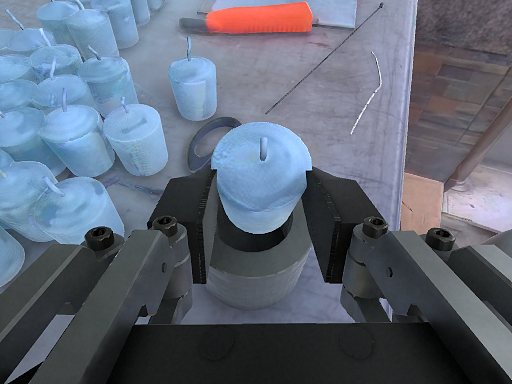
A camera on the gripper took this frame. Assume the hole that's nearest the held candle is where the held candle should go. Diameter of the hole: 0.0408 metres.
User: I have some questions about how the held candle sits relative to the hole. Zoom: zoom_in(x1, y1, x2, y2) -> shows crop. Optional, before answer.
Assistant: zoom_in(70, 20, 340, 290)
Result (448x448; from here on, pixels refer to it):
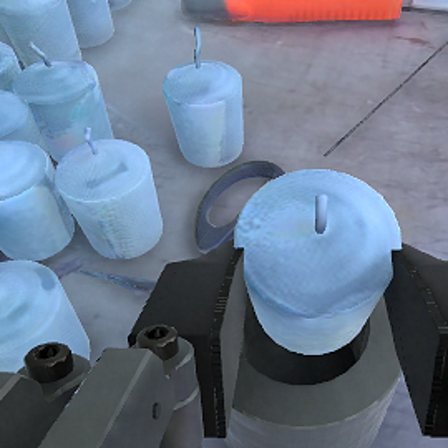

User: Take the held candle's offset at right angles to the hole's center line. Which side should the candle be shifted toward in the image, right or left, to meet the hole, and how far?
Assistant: Left, 2.6 mm

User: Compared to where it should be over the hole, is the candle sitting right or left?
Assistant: right

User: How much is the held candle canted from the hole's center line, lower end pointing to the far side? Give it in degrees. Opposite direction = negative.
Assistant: 12

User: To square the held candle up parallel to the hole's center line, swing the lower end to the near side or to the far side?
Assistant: near side

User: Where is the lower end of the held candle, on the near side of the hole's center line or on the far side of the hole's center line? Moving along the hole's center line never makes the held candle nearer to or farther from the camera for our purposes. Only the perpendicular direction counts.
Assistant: far side

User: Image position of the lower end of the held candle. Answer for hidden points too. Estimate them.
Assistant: (311, 302)

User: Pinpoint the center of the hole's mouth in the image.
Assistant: (302, 322)

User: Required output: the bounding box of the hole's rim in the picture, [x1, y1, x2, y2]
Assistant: [233, 267, 370, 385]

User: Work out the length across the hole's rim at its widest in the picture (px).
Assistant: 138 px

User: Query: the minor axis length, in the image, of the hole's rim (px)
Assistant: 118 px

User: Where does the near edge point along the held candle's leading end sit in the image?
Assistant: (309, 356)

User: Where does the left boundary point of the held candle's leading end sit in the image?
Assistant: (256, 299)

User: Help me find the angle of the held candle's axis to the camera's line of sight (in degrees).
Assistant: 21°

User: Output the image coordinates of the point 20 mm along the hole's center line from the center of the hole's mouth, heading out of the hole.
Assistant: (303, 283)

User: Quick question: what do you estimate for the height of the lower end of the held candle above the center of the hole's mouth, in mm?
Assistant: 4.1 mm

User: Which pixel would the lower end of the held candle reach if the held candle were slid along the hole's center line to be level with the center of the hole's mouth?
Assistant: (311, 309)

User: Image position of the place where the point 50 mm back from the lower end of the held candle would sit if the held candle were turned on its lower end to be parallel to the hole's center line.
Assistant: (319, 176)
